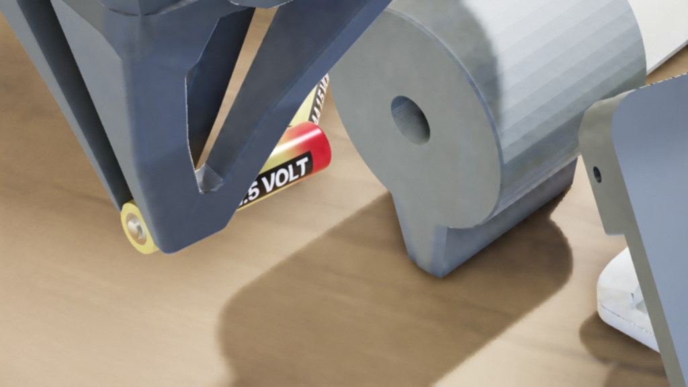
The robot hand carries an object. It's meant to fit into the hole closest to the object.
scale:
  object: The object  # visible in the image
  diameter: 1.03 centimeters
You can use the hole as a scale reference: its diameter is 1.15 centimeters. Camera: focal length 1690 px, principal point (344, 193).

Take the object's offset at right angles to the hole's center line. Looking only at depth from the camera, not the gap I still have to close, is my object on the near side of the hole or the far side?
It's on the near side.
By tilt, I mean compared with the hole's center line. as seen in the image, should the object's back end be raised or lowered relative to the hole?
it should be lowered.
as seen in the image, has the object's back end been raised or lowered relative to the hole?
it's been raised.
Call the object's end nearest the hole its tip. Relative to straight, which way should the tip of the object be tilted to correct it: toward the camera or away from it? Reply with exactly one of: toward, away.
toward
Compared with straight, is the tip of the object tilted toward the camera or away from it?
The tip is tilted 5° away from the camera.
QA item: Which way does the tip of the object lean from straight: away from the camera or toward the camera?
The tip leans 5° away from the camera.
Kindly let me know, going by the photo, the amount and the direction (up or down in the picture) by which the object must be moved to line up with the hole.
Down, 6.2 mm
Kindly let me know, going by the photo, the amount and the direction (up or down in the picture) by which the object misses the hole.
Up, 6.2 mm
